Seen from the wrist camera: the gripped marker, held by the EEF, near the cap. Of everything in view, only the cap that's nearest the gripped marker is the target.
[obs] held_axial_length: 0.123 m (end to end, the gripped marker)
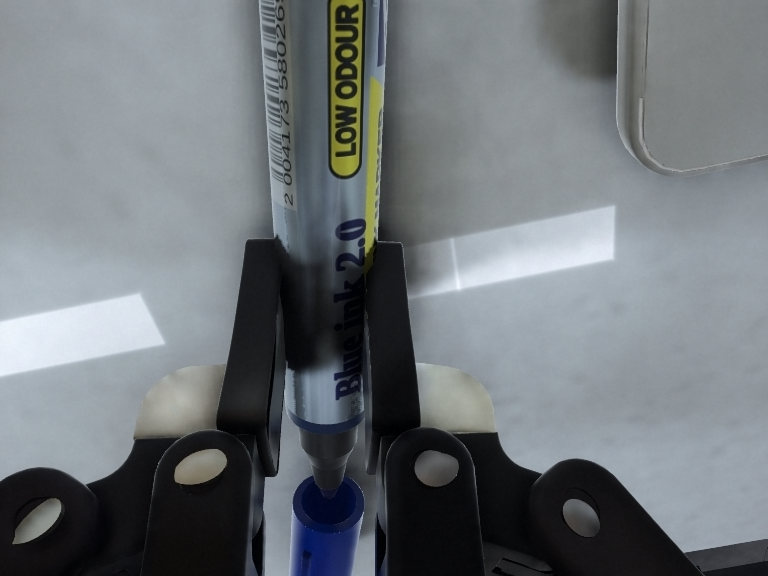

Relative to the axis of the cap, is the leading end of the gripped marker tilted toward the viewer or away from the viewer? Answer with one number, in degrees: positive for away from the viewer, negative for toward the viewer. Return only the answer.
+0.2
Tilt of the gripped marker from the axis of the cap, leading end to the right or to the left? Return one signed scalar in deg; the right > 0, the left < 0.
+4.7
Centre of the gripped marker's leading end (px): [329, 497]
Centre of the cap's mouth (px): [329, 500]
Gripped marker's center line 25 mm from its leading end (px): [328, 423]
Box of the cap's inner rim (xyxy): [301, 477, 356, 524]
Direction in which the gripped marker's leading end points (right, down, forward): [-0.05, 0.85, 0.53]
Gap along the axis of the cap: 1.0 mm
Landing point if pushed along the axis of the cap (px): [328, 499]
